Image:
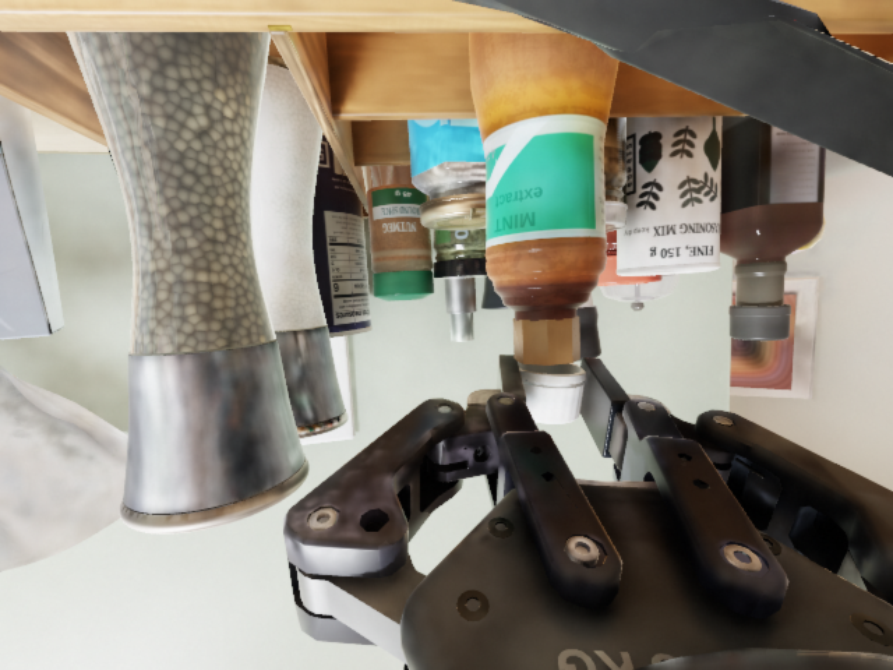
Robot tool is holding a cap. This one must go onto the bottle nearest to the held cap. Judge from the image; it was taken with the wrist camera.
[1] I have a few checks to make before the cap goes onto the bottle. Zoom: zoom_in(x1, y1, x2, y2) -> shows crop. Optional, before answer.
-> zoom_in(470, 300, 610, 440)
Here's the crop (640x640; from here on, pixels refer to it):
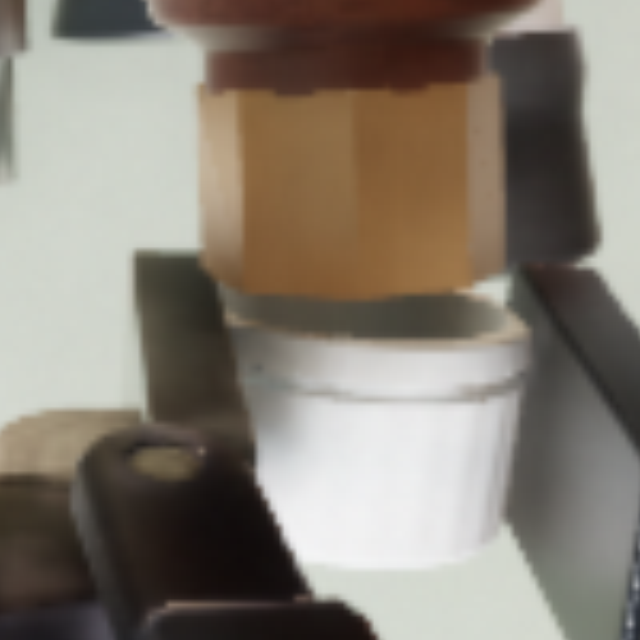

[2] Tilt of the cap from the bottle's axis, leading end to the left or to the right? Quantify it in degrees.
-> right, 6°

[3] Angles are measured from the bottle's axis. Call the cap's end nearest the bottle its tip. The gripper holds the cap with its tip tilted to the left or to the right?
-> The tip is tilted to the right.

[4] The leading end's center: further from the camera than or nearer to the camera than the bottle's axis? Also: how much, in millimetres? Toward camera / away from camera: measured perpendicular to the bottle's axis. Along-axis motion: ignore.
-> Can't tell exactly from this view: probably between 0.0 mm and 13.0 mm further. I'd look again from closer, or from another side.

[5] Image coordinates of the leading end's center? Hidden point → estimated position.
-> [354, 304]

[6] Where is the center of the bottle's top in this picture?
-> [350, 272]

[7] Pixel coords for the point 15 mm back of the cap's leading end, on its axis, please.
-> [341, 469]

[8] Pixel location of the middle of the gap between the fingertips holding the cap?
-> [343, 358]

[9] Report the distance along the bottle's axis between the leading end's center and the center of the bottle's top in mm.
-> 3.8 mm

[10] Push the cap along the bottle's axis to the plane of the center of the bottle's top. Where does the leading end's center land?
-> [353, 261]
